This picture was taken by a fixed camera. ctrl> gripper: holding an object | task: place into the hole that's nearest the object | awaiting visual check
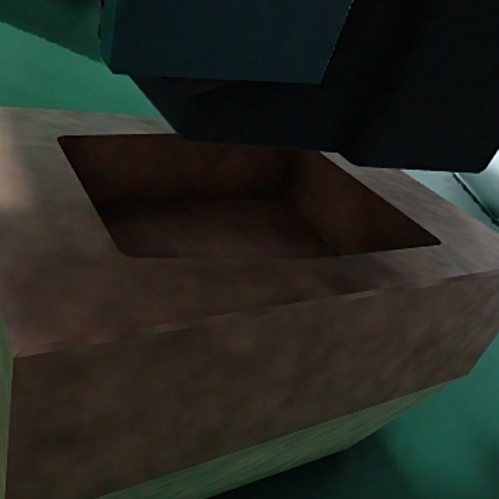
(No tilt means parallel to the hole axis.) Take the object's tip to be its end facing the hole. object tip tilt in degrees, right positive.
-4

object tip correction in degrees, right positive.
4

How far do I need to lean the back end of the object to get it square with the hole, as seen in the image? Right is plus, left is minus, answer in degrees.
-4°

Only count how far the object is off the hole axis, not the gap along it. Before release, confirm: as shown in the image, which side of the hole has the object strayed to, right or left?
Right

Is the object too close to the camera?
No.

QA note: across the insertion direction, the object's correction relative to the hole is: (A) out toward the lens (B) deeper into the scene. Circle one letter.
A

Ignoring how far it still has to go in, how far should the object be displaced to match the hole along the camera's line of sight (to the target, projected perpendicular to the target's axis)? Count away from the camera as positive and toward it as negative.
-2.4 mm
